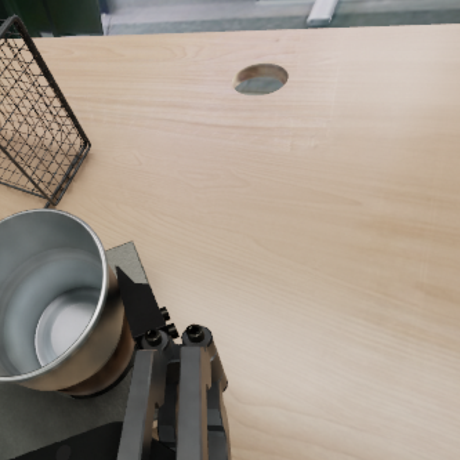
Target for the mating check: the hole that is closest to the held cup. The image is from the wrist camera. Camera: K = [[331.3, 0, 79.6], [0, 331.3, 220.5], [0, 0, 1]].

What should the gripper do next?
It's lined up and straight, so guide it straight in.
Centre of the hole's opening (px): (82, 334)
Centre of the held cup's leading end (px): (81, 334)
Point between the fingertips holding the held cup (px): (49, 290)
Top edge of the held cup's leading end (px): (81, 283)
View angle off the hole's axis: 24°
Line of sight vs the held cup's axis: 24°
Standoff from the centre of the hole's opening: 2.4 mm
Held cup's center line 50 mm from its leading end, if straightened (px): (49, 307)
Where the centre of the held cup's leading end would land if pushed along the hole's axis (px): (82, 335)
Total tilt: 0°
